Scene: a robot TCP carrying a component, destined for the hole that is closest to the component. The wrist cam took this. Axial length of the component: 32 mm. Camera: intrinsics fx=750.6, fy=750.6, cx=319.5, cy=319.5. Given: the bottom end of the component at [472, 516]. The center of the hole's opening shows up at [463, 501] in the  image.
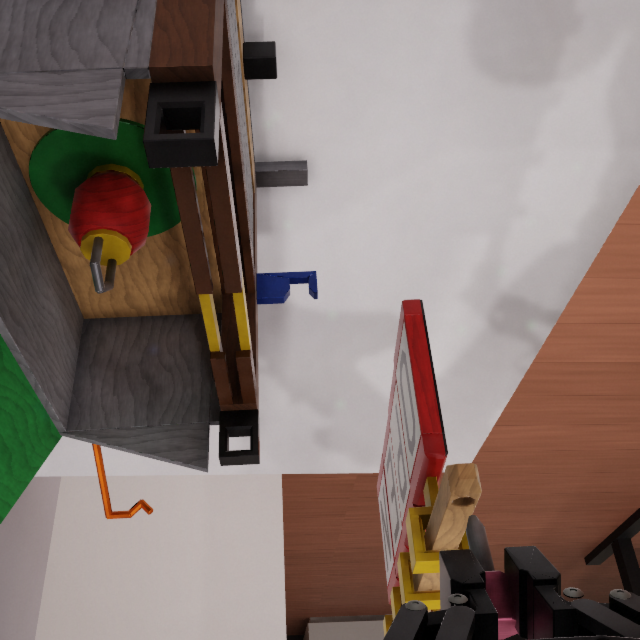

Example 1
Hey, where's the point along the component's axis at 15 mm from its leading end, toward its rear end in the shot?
[483, 566]

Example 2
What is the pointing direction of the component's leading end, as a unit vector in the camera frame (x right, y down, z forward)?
[-0.06, -0.71, 0.70]

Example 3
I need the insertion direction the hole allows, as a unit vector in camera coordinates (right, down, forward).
[-0.06, -0.81, 0.59]

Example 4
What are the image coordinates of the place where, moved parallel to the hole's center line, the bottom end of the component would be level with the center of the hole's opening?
[468, 493]

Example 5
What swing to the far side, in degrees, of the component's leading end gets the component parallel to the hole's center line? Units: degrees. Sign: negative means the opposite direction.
-9

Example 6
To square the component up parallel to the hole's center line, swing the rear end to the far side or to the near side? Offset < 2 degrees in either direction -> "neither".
Far side

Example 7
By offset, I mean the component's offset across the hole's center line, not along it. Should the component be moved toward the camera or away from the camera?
away from the camera

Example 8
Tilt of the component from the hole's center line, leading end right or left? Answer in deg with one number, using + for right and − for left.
-2

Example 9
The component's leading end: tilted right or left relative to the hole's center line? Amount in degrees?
Left, 2 degrees
